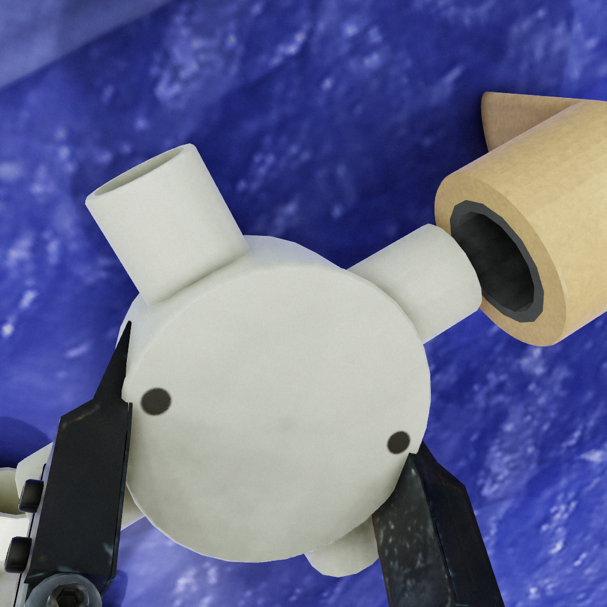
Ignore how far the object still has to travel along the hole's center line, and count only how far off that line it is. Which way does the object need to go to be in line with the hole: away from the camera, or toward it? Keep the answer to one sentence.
It needs to go toward the camera.
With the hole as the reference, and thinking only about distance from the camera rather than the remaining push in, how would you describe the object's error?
Further from the camera than the target
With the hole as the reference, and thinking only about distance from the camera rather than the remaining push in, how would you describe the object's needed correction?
Closer to the camera
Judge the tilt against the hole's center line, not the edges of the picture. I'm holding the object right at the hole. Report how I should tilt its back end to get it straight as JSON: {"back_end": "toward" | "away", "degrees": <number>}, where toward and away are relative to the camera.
{"back_end": "toward", "degrees": 1.7}
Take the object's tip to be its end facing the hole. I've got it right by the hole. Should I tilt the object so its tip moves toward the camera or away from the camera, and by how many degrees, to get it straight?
Tip away from the camera, 1.7°
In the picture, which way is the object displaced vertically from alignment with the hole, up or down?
Up
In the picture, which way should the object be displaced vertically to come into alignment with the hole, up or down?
Down
